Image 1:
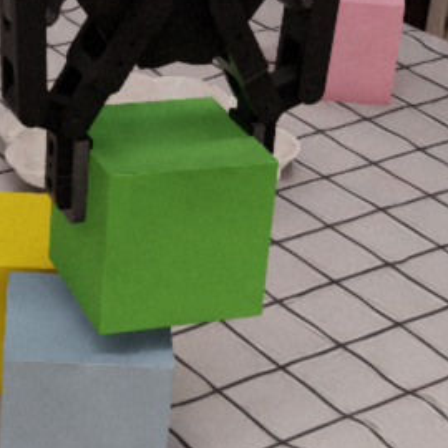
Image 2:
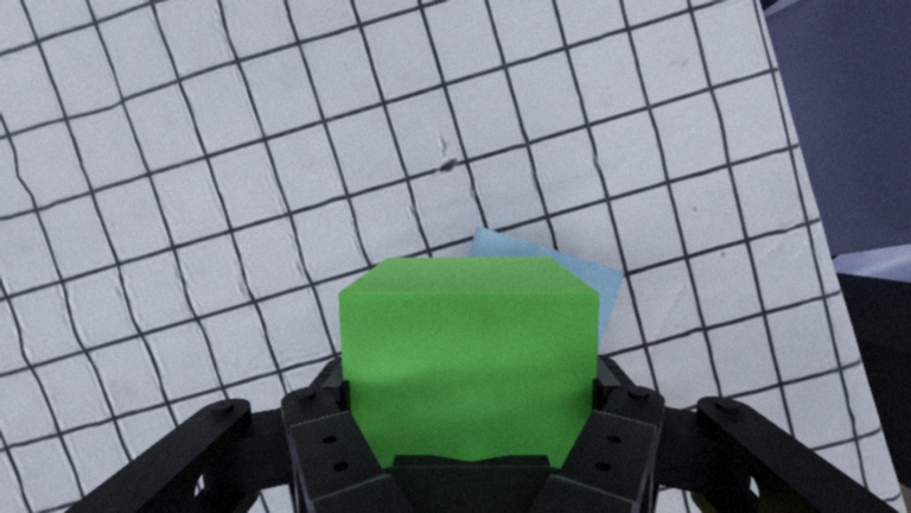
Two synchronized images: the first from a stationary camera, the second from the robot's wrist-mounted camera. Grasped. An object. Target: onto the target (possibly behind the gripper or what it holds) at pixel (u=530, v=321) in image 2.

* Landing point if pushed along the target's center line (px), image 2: (468, 328)

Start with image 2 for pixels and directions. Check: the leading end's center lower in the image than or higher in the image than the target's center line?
Lower

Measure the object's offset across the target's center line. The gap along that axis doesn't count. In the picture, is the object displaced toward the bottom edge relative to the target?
Yes
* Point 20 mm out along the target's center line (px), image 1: (90, 275)

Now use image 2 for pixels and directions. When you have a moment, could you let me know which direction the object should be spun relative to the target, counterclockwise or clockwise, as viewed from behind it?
Clockwise

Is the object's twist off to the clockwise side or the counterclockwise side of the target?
counterclockwise

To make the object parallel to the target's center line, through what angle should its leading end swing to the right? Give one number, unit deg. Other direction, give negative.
-0.9
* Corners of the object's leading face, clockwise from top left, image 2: (386, 257), (549, 255), (547, 407), (392, 407)
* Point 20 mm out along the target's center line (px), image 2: (538, 332)
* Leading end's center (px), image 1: (151, 286)
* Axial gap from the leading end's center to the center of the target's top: 8.6 mm
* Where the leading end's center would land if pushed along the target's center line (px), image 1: (150, 303)

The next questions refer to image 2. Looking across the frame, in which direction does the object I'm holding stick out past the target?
To the left.
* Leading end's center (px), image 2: (468, 333)
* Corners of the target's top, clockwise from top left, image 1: (8, 270), (167, 277), (175, 367), (1, 359)
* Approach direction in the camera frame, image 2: [0.01, -0.08, 1.00]
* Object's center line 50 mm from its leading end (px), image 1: (160, 179)

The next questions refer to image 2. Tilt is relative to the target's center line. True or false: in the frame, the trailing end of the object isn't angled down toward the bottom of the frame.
False
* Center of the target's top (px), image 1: (88, 316)
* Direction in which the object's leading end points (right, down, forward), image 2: [0.03, -0.13, 0.99]
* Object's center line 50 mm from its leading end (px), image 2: (468, 381)
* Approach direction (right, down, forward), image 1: [-0.05, 0.87, 0.48]
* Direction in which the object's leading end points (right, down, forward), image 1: [-0.05, 0.90, 0.43]

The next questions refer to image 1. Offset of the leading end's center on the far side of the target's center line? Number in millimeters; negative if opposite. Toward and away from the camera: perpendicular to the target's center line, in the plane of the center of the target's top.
13.9

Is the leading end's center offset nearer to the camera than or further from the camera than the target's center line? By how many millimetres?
Further, 13.9 mm
